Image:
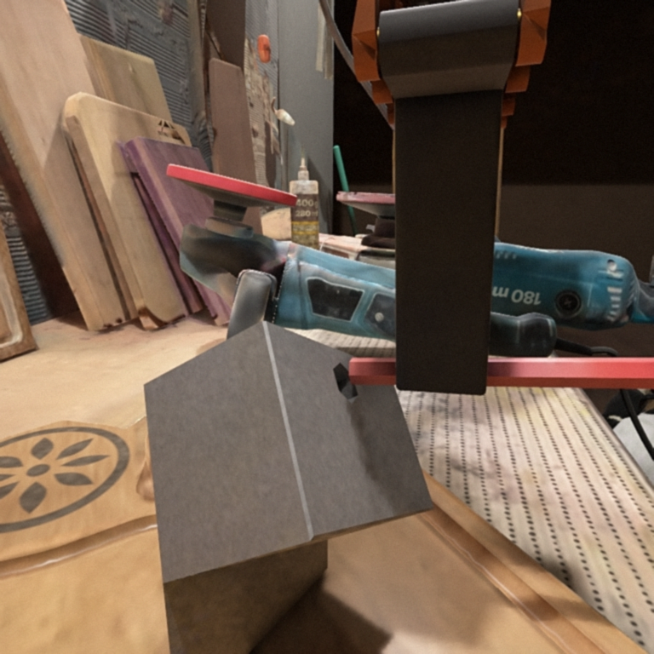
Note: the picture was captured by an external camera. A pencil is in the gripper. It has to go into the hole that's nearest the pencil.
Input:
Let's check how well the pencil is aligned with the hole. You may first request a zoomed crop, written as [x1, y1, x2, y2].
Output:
[310, 320, 430, 440]
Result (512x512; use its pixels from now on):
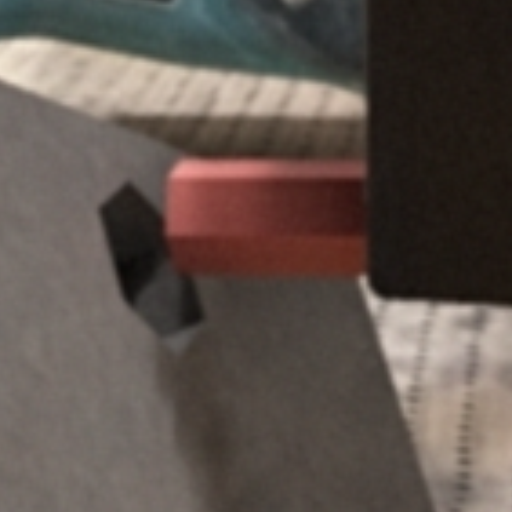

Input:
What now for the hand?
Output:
Swing the pencil's tail end 23° up in the image and 9° towards the camera, pivoting on its leading end. Shift the pencil 2.3 mm down in the image and 2.2 mm towards the camera. Then guide it straight in.
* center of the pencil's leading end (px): (177, 217)
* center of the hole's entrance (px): (153, 266)
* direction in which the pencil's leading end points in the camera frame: [-0.96, 0.02, 0.27]
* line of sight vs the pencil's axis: 78°
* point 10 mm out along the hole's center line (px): (286, 208)
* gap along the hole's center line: 2.1 mm
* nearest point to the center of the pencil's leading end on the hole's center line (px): (180, 254)
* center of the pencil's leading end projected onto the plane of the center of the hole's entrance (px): (151, 228)
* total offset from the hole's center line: 3.2 mm
